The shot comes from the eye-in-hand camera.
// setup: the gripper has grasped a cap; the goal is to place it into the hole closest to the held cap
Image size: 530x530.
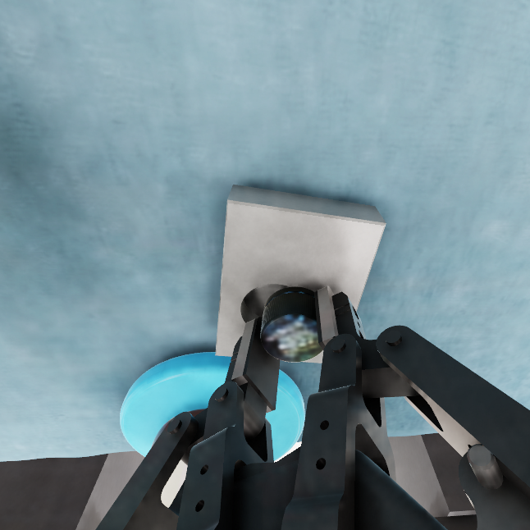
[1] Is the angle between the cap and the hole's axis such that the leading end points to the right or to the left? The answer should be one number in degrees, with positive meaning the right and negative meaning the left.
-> 1
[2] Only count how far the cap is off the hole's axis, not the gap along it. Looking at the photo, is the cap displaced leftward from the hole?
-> No
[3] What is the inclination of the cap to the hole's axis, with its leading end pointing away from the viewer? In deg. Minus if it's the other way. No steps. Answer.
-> 0
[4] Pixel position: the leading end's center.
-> [295, 311]
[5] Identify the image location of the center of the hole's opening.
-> [274, 311]
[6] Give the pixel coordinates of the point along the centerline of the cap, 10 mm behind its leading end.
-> [295, 325]
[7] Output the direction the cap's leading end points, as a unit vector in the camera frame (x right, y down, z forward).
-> [-0.06, -0.49, 0.87]
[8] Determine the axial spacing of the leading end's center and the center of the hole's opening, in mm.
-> 1
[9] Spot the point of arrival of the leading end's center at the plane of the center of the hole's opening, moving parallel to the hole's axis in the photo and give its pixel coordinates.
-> [295, 310]
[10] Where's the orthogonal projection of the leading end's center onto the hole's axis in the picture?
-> [274, 312]
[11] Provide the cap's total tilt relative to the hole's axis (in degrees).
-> 1
